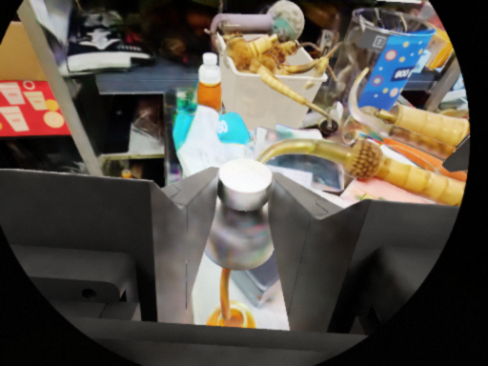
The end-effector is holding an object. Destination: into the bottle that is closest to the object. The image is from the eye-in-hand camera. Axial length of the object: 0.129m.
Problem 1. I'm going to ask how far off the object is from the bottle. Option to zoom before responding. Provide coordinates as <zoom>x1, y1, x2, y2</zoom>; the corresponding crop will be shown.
<zoom>190, 266, 290, 366</zoom>
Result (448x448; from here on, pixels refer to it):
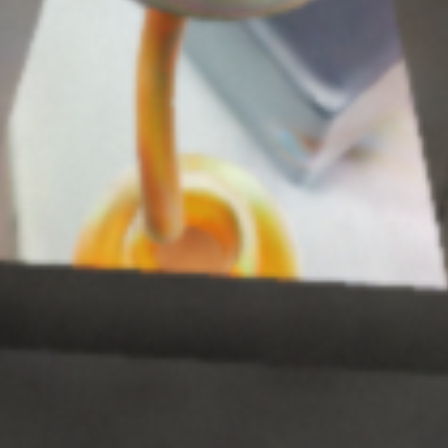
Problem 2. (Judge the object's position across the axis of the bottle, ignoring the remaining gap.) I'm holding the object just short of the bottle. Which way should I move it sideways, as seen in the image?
Right.
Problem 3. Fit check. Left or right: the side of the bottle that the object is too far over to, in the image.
Left
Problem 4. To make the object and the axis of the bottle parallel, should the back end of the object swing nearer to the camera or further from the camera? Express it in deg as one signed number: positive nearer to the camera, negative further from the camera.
6.8
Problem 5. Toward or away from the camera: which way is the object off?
Toward the camera
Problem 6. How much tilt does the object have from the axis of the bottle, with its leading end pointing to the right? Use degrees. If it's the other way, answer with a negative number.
1.3
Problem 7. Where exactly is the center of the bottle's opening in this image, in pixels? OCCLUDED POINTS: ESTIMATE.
[195, 235]
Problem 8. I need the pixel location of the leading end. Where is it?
[163, 225]
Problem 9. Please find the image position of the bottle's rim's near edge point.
[187, 284]
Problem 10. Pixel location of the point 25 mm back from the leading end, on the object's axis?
[172, 147]
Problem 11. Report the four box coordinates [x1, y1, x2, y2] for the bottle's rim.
[151, 189, 239, 284]
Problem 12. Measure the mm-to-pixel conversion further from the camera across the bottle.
6.5
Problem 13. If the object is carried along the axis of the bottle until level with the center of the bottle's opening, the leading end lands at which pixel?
[161, 239]
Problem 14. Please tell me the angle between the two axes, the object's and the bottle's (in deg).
6.9
